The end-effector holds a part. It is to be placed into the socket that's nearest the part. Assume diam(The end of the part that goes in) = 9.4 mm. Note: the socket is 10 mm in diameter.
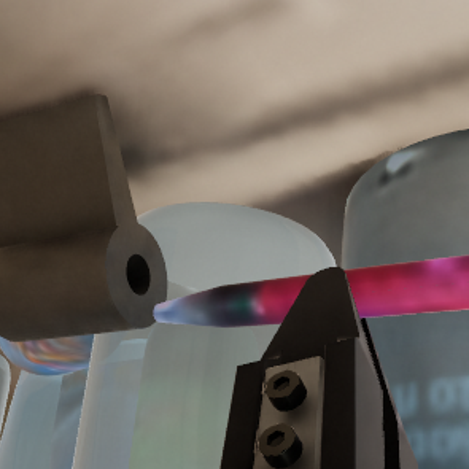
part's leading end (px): (159, 313)
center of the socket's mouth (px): (138, 274)
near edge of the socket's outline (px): (126, 275)
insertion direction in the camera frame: [-0.89, 0.10, 0.45]
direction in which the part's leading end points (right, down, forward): [-0.85, 0.08, 0.53]
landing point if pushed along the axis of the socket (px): (137, 315)
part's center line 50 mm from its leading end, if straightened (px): (364, 288)
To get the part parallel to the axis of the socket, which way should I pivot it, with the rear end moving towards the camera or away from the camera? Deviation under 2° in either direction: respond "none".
away
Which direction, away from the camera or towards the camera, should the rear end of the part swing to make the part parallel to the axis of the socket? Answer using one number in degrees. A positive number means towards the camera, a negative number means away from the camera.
-5
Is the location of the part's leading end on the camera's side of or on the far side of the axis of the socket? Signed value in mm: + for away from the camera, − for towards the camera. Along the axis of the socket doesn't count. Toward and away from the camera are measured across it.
-3.0
